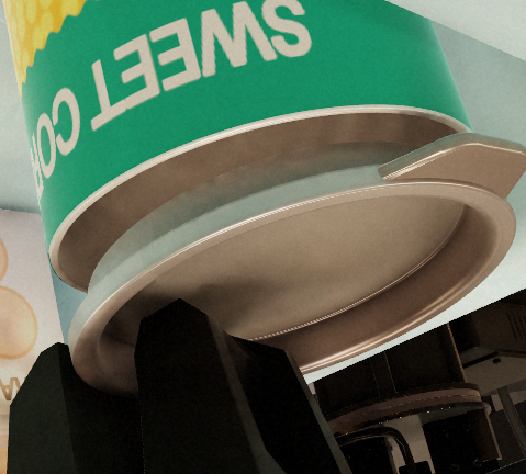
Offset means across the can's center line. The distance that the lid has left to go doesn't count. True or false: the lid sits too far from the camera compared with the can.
True
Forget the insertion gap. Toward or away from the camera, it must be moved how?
Toward the camera
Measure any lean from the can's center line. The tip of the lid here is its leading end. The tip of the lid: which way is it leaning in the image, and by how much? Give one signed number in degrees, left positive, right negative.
3°
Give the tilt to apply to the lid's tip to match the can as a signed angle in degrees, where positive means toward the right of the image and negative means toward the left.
+3°
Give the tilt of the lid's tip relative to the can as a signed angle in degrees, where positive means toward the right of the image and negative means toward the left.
-3°
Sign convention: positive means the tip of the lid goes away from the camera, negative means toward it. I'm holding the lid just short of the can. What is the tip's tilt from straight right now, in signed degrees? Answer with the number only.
5
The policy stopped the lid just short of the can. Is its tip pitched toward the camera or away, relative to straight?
Its tip is pitched away from the camera.
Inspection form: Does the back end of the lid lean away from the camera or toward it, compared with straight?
The back end leans 5° toward the camera.
